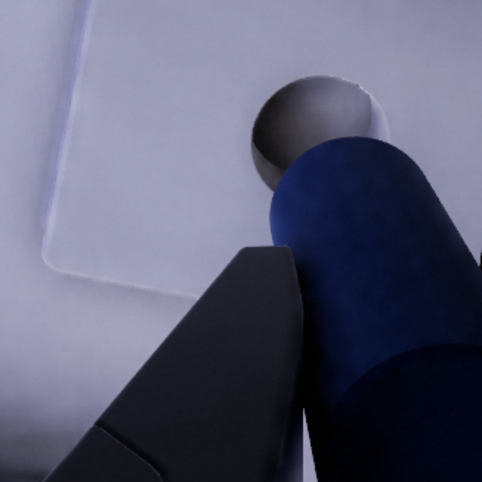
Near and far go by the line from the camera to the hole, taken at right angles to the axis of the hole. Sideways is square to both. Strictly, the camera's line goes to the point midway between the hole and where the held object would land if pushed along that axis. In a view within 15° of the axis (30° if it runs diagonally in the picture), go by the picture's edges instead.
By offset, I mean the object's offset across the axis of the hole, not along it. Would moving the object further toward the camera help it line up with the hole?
No

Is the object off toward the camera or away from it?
toward

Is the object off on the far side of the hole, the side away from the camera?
No
